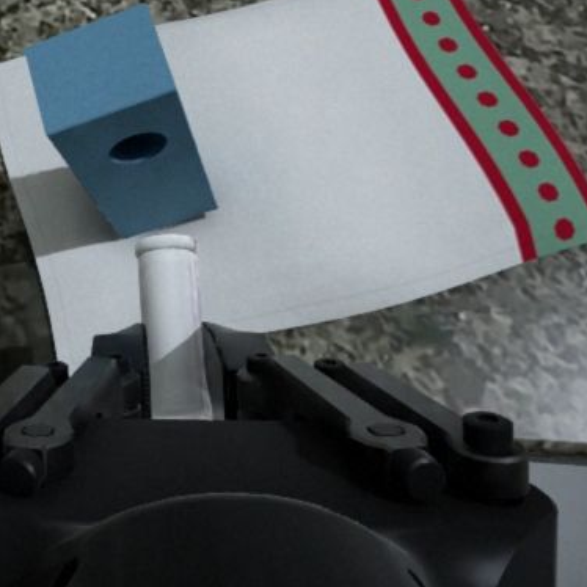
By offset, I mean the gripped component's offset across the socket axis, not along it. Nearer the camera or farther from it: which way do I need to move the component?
Farther from it.
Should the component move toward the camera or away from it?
away
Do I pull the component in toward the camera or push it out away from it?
Push it out away from the camera, 6 mm.
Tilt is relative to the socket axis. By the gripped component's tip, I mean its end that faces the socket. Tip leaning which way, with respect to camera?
Toward the camera.
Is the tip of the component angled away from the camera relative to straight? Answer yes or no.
no
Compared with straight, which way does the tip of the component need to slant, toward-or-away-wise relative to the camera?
Away from the camera
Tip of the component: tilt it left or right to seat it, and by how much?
Left by 13°
